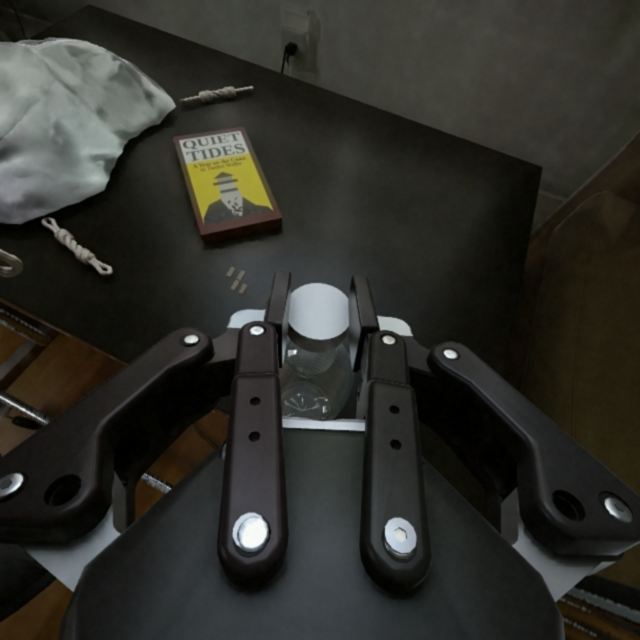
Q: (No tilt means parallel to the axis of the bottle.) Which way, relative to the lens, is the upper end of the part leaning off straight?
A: Away from the lens
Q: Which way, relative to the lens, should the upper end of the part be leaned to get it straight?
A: Toward the lens
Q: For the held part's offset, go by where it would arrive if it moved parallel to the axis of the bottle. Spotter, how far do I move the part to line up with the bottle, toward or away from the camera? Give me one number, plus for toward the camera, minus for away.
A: +5 mm
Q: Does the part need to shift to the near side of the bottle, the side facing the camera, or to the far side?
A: near
